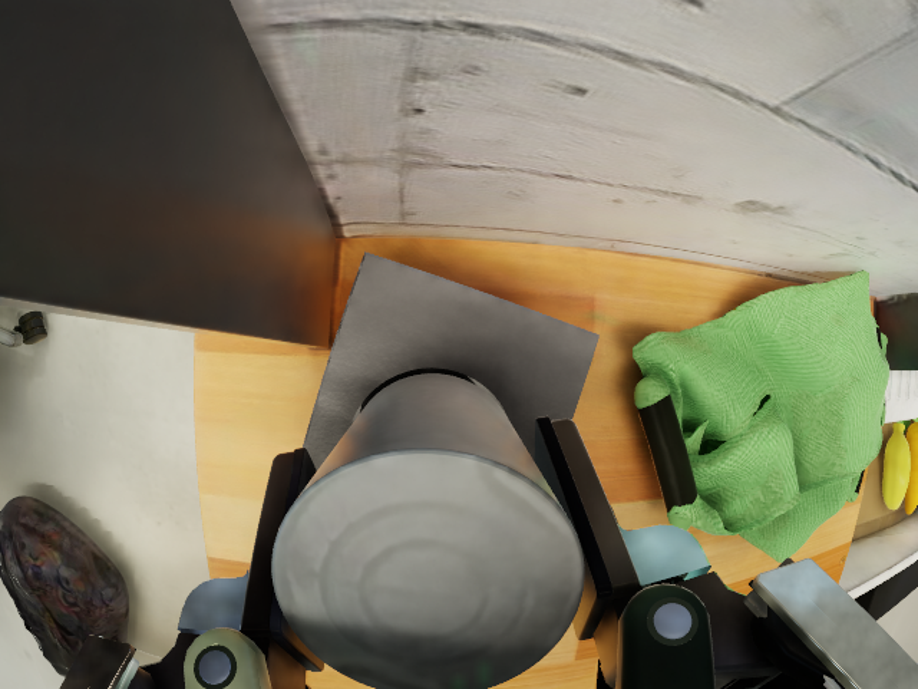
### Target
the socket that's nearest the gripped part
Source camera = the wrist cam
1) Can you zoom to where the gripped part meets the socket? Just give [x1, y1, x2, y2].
[250, 270, 660, 680]
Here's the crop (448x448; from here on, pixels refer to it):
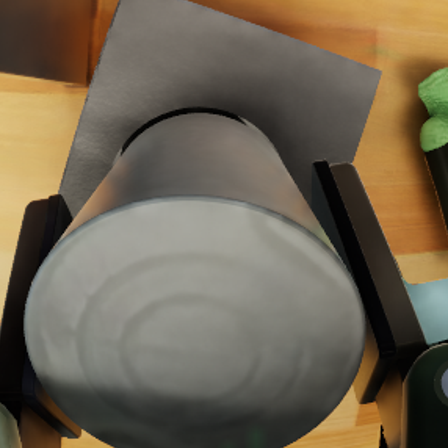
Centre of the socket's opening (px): (198, 198)
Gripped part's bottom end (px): (200, 201)
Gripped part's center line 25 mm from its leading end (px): (198, 243)
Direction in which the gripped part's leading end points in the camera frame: [-0.04, -0.08, 1.00]
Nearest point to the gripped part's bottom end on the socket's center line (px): (199, 202)
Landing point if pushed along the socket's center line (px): (199, 198)

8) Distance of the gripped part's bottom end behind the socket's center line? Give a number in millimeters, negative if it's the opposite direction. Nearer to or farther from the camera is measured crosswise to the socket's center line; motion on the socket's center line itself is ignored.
0

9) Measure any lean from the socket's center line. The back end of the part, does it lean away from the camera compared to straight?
Yes

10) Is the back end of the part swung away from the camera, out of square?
Yes

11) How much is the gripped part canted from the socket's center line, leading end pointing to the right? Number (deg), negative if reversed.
6

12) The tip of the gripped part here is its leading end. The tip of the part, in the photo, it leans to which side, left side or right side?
right
